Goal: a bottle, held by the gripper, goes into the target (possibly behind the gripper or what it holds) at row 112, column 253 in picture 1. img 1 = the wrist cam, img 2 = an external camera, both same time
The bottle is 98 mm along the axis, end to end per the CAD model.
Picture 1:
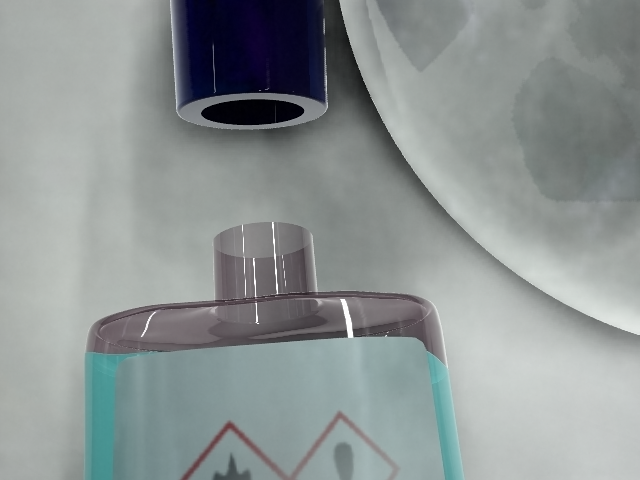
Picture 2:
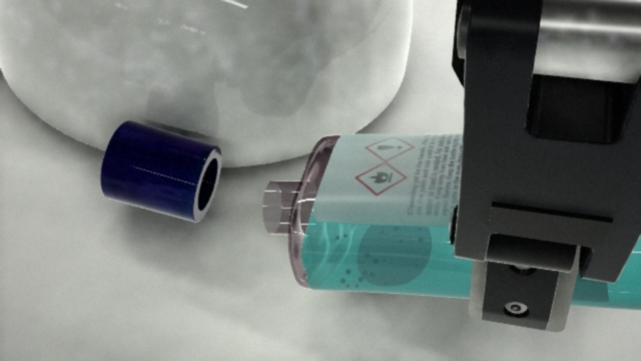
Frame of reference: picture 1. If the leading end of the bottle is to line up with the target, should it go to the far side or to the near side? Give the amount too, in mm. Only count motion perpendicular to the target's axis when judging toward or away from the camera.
2.6 mm to the near side
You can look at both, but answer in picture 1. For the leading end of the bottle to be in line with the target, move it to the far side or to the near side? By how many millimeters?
2.6 mm to the near side
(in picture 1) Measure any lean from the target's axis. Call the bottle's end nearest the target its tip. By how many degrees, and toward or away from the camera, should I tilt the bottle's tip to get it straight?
17 degrees, toward the camera.
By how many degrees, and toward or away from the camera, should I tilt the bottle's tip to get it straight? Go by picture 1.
17 degrees, toward the camera.
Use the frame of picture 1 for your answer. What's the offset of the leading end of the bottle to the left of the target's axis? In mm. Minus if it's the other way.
-0.2
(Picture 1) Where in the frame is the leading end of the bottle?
(262, 241)
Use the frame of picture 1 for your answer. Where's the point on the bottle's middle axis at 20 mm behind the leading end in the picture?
(271, 374)
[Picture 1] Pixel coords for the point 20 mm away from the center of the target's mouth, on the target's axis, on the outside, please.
(261, 246)
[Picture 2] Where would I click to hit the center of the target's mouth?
(207, 184)
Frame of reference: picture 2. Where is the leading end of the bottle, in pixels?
(272, 207)
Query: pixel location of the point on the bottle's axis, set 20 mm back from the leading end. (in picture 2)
(341, 209)
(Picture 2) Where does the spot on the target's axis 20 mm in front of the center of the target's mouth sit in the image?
(276, 202)
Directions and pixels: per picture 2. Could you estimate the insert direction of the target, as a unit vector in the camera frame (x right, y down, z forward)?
[-0.96, -0.25, 0.10]
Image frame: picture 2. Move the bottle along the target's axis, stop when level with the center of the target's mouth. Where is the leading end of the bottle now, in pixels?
(207, 190)
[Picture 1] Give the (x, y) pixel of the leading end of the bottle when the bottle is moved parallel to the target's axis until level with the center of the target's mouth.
(255, 116)
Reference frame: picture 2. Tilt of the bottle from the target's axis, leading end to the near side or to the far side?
Far side
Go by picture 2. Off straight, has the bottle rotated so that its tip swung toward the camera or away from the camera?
Away from the camera
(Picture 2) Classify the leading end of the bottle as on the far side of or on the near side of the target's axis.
Far side
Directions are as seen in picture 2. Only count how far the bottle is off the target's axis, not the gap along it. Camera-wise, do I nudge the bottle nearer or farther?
nearer
